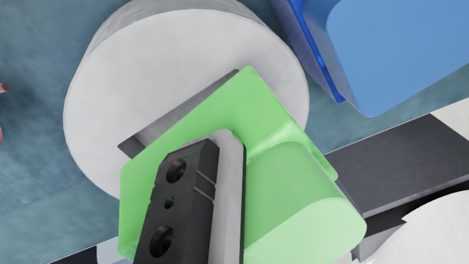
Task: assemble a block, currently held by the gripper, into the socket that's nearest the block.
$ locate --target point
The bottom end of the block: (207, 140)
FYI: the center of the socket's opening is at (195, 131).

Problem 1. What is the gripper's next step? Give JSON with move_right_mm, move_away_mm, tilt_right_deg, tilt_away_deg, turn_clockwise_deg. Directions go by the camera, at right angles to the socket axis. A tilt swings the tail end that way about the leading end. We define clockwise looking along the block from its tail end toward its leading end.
{"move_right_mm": -4.1, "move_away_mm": 9.2, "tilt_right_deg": -4, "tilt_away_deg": 0, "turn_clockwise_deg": 5}
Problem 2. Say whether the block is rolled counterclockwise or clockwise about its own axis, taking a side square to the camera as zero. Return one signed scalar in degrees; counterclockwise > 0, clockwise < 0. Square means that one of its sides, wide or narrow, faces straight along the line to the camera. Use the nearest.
23
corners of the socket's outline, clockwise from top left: (115, 146), (237, 67), (271, 118), (161, 184)
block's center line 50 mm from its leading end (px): (248, 255)
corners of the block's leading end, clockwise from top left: (119, 167), (248, 62), (289, 114), (174, 202)
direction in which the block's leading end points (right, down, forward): [-0.25, -0.50, 0.83]
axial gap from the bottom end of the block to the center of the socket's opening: 18.6 mm
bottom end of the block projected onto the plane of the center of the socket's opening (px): (200, 114)
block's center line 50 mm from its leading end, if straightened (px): (236, 259)
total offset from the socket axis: 10.1 mm
